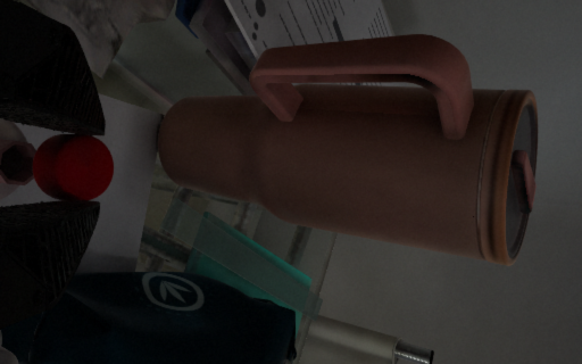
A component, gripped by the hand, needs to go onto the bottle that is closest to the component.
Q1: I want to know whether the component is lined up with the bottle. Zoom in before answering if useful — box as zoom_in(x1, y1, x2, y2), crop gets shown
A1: zoom_in(0, 90, 130, 220)
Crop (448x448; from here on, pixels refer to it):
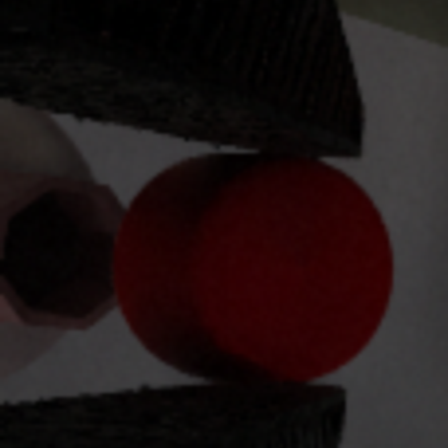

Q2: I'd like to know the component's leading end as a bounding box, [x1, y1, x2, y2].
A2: [106, 154, 315, 378]

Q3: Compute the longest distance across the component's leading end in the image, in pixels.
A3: 225

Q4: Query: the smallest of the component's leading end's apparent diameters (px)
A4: 209

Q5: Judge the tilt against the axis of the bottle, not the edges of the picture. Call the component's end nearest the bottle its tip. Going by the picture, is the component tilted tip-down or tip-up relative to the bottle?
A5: tip-down

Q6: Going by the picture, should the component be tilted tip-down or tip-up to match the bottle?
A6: tip-up

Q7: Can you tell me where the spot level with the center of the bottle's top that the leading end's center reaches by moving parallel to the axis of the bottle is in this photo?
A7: (47, 241)

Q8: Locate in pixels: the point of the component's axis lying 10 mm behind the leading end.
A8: (271, 268)

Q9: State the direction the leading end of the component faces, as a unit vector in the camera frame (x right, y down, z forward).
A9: [-0.82, -0.04, 0.57]

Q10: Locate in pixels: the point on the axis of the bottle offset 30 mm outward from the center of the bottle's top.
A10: (217, 276)

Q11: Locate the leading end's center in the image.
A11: (216, 266)

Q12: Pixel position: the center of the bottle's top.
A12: (67, 253)

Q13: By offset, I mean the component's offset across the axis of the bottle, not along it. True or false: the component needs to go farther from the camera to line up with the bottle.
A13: True

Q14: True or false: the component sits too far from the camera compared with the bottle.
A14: False

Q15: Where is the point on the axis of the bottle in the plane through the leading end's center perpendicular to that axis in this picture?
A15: (236, 280)
